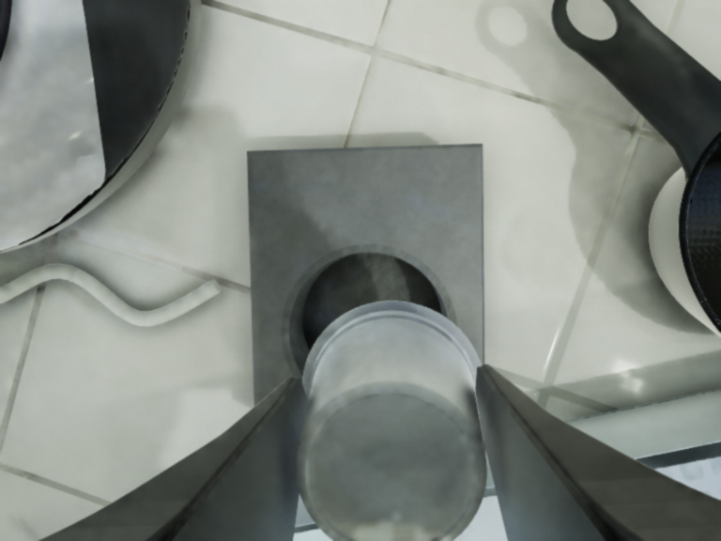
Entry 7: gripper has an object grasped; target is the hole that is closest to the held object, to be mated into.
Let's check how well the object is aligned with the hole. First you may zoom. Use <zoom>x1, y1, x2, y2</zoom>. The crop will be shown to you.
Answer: <zoom>140, 141, 540, 541</zoom>
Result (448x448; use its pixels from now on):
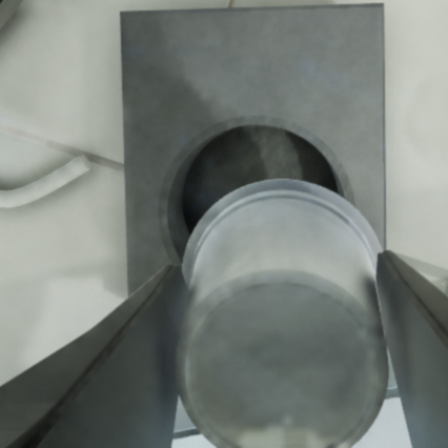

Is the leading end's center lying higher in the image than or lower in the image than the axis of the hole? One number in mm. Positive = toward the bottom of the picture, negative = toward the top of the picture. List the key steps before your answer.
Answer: Leading end at (283, 279), hole at (255, 214)
Gap along the axis ≈ 36.9 mm
Pushed straight in, it lands at (283, 247)
Its miss has a component of 32.5 px toward the bottom of the picture
Scale that way ≈ 3.16 px/mm
Offset = 32.5 / 3.16 = 10.3 mm
Answer: 10.3

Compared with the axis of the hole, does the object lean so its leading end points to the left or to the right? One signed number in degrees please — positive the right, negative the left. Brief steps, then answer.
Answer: Leading end at (283, 279)
30 mm back along its center line: (281, 332)
If it were straight, that would be at (282, 318)
The difference has a component of 0.9 px to the left
At about 4.94 px/mm, that's 0.9 / 4.94 = 0.2 mm
Its rear end leans asin(0.2 / 30) = 0° that way
Answer: 0

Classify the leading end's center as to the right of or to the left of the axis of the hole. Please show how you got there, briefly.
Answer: Leading end at (283, 279), hole at (255, 214)
Gap along the axis ≈ 36.9 mm
Pushed straight in, it lands at (283, 247)
Its miss has a component of 27.9 px to the right
Scale that way ≈ 3.19 px/mm
Offset = 27.9 / 3.19 = 8.7 mm
Answer: Right

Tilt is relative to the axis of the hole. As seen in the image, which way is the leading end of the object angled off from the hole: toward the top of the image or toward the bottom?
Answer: top

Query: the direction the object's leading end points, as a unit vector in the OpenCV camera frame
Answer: [0.07, -0.14, 0.99]

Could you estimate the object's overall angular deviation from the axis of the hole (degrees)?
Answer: 6°
